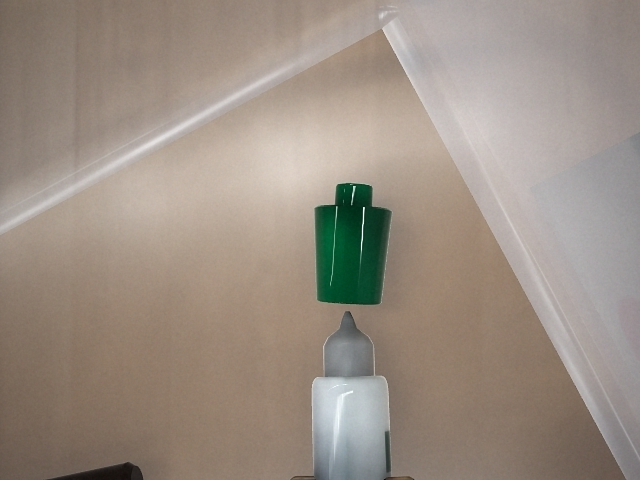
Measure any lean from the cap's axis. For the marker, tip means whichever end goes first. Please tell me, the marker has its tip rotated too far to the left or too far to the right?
Too far to the left.
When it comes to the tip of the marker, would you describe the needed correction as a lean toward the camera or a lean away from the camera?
Toward
